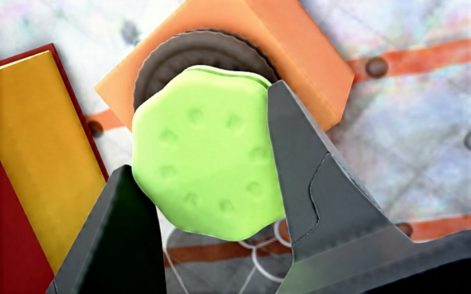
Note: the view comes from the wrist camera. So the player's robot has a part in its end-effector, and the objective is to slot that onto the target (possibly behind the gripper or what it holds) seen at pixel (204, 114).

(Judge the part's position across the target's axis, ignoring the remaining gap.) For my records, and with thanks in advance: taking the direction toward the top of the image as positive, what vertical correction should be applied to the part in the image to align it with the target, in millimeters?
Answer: +2.9 mm
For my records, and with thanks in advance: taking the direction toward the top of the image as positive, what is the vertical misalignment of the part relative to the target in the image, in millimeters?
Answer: -2.9 mm
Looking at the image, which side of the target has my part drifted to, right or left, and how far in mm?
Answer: Right, 10.8 mm
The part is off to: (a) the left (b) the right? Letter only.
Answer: b
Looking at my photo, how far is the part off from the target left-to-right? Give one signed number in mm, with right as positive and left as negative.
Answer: +10.8 mm
